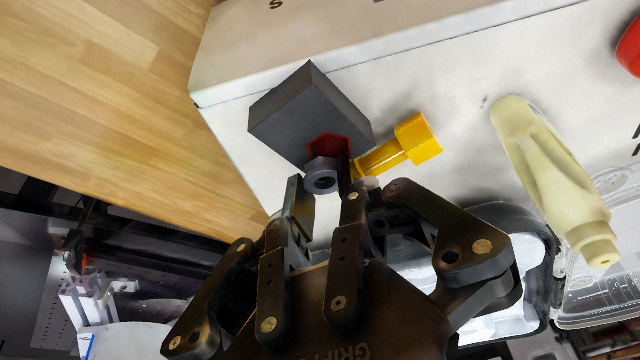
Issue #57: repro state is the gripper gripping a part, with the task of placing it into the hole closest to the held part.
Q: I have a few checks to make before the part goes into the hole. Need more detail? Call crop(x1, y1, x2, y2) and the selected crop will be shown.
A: crop(240, 90, 350, 200)
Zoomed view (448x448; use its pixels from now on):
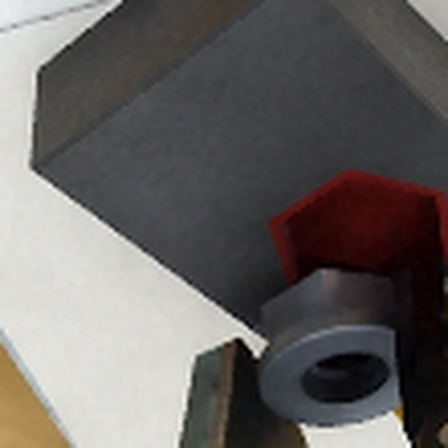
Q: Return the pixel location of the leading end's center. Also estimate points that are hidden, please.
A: [331, 312]
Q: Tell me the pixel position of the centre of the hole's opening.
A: [364, 243]
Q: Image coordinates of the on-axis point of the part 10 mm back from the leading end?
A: [342, 368]
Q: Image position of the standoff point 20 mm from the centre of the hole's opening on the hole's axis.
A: [378, 351]
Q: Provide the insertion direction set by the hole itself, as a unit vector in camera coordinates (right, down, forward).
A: [-0.08, -0.76, 0.65]
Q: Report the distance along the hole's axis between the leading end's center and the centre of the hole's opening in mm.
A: 4.0 mm
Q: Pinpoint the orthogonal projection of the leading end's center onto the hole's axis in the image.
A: [366, 263]
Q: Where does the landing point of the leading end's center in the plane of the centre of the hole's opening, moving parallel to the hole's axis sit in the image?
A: [329, 292]
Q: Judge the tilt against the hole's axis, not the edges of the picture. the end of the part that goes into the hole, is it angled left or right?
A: left
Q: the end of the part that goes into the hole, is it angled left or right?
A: left
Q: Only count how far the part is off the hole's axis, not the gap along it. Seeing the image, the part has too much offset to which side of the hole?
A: The left
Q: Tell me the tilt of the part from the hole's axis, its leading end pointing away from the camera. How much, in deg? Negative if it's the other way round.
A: -5
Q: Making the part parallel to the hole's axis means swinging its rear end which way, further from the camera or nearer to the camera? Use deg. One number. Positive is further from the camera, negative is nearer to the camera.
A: -5
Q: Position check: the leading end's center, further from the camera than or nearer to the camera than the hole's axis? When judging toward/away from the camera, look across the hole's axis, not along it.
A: further
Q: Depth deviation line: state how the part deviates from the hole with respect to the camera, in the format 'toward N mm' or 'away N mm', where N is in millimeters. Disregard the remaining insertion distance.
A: away 8.9 mm
